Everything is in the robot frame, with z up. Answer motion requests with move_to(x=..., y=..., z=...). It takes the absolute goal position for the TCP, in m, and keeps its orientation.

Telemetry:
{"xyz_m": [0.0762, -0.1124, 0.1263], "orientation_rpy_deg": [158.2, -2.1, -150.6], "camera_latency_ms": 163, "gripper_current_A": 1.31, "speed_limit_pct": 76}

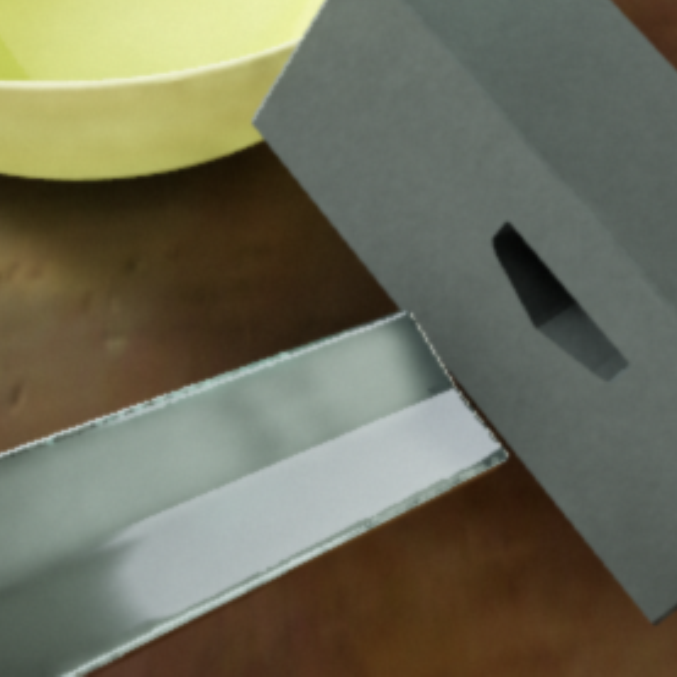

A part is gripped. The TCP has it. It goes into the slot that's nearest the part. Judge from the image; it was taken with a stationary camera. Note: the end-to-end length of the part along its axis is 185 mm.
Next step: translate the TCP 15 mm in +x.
move_to(x=0.0912, y=-0.1124, z=0.1263)
